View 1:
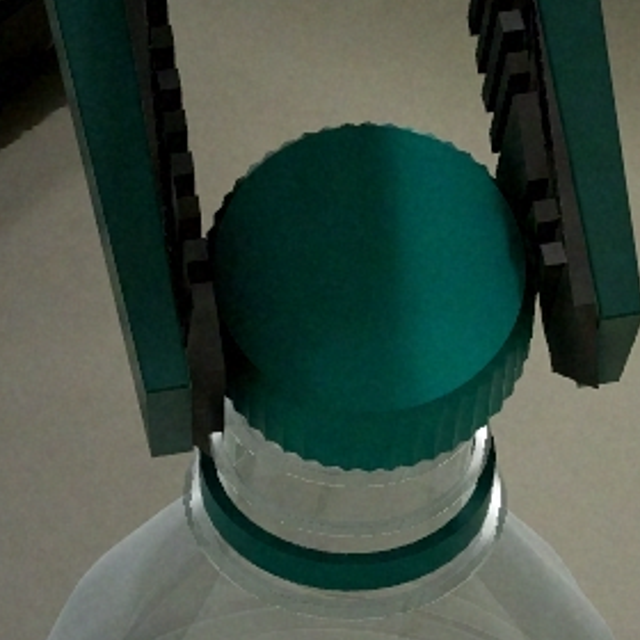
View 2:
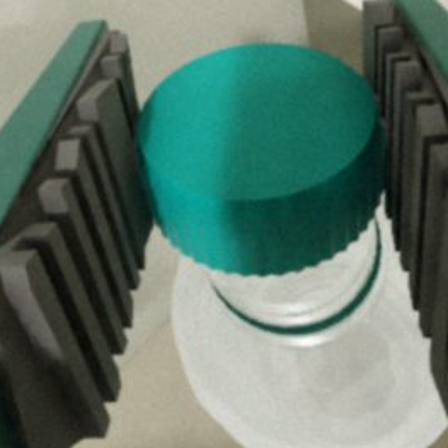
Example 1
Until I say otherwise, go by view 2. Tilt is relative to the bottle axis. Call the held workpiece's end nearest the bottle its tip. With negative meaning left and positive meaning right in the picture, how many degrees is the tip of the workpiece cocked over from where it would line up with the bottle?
-11°

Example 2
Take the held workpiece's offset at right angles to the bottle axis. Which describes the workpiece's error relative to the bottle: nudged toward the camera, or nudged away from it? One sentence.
It's nudged away from the camera.

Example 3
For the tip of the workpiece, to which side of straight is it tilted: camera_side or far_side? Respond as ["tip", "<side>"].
["tip", "camera_side"]

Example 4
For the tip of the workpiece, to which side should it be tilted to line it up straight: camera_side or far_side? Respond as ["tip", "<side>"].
["tip", "far_side"]

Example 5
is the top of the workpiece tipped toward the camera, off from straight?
no
